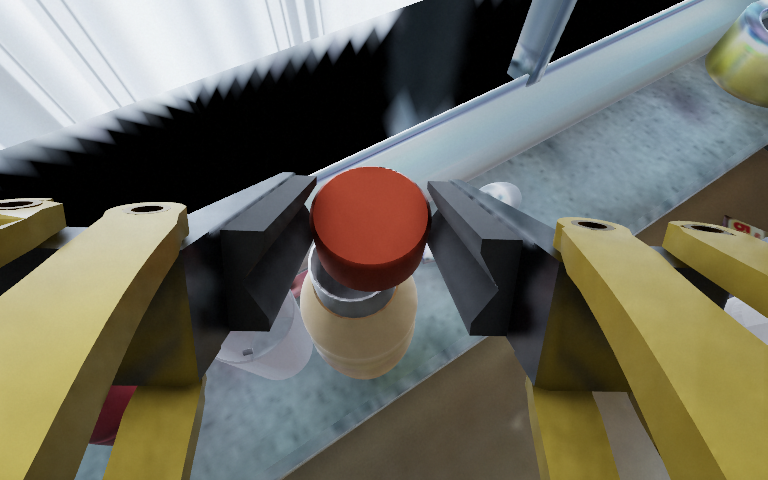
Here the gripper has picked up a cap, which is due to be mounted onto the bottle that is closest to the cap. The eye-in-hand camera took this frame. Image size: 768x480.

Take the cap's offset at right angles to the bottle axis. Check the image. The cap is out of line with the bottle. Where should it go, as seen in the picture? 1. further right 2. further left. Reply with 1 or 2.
2
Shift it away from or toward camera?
Toward
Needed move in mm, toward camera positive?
1.7 mm
